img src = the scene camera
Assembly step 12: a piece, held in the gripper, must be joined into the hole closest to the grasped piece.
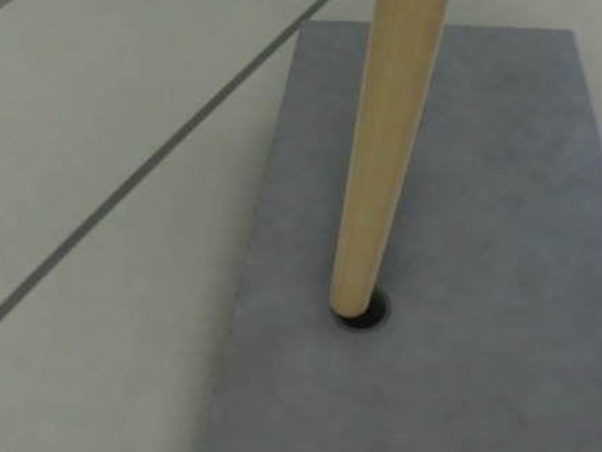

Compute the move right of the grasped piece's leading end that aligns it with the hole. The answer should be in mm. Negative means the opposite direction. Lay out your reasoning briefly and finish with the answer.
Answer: Bottom at (348, 301), hole at (361, 307)
Gap along the axis ≈ 2.1 mm
Pushed straight in, it lands at (349, 310)
Its miss has a component of 12.0 px left
Scale that way ≈ 7.69 px/mm
Offset = 12.0 / 7.69 = 1.6 mm
=> 1.6
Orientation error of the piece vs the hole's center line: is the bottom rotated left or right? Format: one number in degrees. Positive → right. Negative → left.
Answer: -6
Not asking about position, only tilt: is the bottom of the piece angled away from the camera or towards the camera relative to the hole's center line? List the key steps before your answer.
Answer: If it were straight, the piece would be seen about 33° from end-on
It's seen about 25° from end-on
Its upper end leans 33 - 25 = 8° towards the camera, so its bottom points away from the camera
=> away
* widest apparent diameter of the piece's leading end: 39 px
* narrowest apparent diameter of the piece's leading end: 35 px
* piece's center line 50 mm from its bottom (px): (410, 4)
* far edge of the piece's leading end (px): (348, 284)
